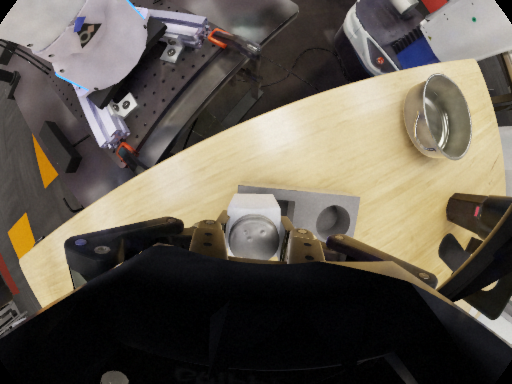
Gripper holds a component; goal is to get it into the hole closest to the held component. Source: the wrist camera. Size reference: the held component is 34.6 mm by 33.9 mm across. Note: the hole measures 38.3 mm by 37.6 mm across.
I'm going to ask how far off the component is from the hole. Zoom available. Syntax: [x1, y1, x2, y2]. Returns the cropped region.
[180, 120, 340, 280]
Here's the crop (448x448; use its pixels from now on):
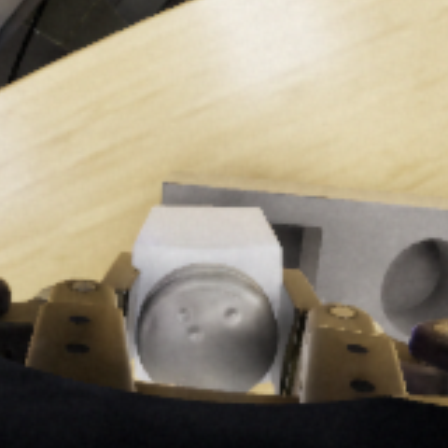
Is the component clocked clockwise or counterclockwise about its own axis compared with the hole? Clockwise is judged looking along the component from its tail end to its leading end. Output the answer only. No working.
counterclockwise
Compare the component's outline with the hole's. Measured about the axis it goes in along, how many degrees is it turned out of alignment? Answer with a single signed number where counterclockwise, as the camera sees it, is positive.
+5 degrees
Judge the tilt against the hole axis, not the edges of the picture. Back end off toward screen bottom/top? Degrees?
Toward screen bottom, 2°
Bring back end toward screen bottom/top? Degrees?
Toward screen top, 2°
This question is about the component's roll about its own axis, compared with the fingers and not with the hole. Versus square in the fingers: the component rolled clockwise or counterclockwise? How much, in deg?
6° counterclockwise
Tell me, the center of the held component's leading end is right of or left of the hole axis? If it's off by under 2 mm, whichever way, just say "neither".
left
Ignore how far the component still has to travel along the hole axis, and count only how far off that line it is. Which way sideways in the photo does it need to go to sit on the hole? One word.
right
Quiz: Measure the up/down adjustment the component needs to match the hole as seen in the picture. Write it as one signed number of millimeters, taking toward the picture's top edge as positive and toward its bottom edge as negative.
-8.9 mm
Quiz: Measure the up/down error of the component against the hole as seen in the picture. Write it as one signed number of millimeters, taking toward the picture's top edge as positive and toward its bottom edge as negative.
+8.9 mm
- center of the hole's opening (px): [261, 277]
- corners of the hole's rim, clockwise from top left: [212, 217], [323, 227], [308, 334], [201, 326]
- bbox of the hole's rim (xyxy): [201, 217, 323, 334]
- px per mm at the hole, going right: 2.9
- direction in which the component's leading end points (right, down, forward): [-0.01, -0.16, 0.99]
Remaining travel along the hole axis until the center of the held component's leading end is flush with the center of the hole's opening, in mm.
Hard to tell from this far: probably 0 to 17 mm. A closer look would help.
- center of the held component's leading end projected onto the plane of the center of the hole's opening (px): [205, 252]
